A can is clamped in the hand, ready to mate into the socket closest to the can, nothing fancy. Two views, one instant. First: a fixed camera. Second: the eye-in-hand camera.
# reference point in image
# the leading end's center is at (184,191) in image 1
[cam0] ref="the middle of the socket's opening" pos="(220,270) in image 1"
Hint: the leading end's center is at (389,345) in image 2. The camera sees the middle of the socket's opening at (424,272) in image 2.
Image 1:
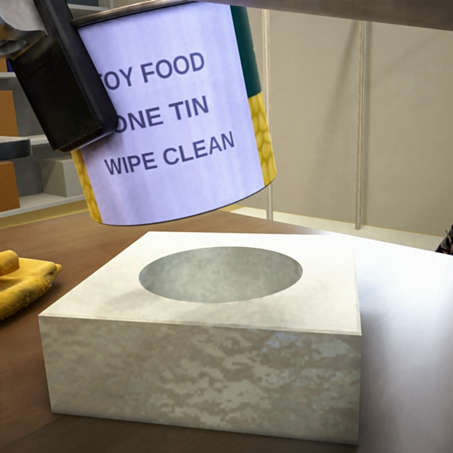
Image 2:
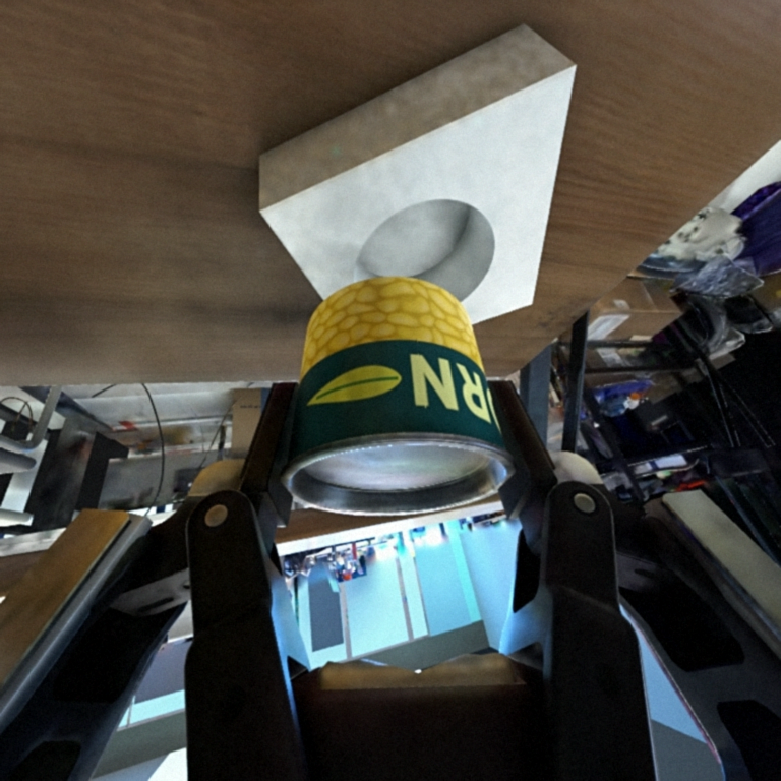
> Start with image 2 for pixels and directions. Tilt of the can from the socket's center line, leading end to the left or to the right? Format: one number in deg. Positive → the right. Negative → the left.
6.8
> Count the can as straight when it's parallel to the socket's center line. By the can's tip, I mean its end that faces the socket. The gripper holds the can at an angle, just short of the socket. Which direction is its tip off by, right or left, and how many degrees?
Right, 6.8 degrees
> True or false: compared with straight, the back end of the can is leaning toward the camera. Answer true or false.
true
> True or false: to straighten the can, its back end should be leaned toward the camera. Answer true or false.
false
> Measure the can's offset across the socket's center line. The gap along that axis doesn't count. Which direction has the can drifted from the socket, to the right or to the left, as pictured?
It has drifted to the left.
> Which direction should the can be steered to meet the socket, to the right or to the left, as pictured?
It should be steered to the right.
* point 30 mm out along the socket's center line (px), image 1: (217,195)
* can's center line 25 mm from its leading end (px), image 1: (166,117)
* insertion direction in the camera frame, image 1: [0.04, 0.97, 0.26]
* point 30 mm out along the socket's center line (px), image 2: (442,323)
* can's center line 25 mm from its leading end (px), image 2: (392,398)
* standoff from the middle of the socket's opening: 36 mm
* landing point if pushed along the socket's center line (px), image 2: (373,280)
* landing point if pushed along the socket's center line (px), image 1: (190,291)
